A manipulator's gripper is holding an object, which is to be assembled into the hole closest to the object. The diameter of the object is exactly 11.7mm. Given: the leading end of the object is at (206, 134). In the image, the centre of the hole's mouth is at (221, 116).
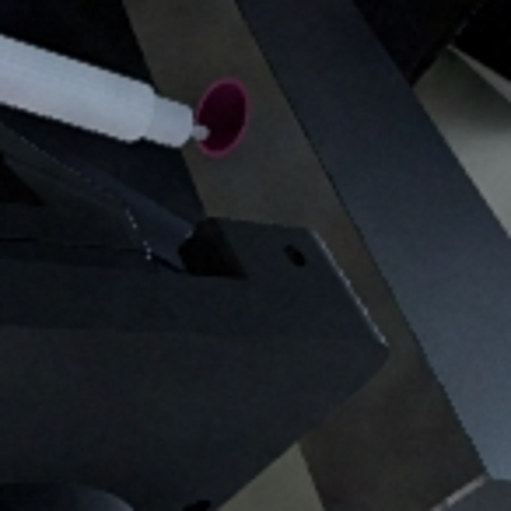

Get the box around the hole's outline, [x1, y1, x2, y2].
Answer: [197, 82, 245, 151]
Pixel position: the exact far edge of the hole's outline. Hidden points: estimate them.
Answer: (200, 110)
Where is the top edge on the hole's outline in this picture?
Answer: (231, 82)
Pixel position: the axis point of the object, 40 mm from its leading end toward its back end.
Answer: (43, 82)
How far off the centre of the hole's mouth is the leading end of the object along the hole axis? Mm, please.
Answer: 3.8 mm
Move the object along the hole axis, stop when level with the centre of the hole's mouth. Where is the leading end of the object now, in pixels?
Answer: (220, 139)
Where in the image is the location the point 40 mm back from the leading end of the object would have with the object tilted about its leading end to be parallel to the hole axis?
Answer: (45, 82)
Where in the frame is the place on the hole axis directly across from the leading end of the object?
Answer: (207, 112)
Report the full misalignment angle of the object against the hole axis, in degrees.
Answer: 1.2 degrees
